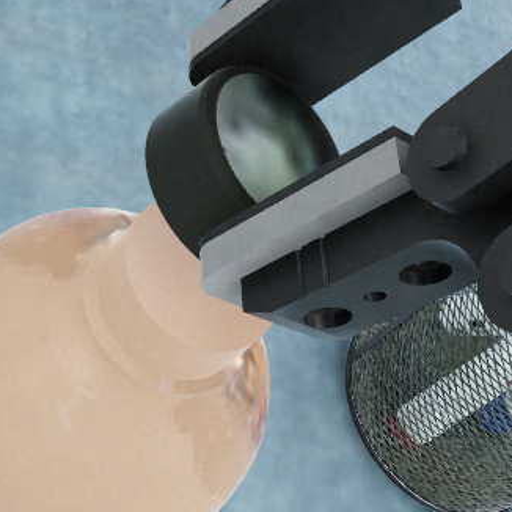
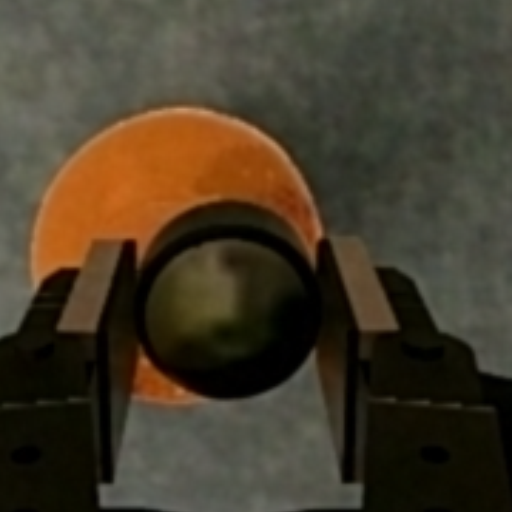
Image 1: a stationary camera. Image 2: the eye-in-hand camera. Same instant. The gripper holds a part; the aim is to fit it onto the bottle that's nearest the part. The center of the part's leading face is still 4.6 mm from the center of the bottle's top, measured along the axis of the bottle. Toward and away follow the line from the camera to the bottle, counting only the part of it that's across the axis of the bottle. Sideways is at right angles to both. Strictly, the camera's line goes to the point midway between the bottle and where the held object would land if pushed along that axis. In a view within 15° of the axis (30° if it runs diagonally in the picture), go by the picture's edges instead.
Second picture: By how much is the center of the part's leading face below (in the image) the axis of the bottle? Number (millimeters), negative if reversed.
0.3
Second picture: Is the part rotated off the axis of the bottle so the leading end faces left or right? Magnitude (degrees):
0°
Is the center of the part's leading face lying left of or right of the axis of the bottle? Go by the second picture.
Right
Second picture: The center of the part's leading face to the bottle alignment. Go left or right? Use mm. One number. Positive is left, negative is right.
11.3
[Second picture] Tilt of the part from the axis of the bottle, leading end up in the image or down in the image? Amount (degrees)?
16° up
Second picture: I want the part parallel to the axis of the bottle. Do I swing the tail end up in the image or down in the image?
Up
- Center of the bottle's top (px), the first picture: (205,270)
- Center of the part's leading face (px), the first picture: (216,192)
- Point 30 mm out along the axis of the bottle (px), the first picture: (302,172)
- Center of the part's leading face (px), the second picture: (227,282)
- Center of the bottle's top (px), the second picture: (162,277)
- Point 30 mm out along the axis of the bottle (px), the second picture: (146,298)
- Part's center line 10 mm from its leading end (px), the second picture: (226,305)
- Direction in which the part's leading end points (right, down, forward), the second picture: [0.03, -0.24, 0.97]
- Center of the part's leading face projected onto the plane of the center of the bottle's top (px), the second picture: (227,279)
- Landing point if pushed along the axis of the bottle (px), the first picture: (203,206)
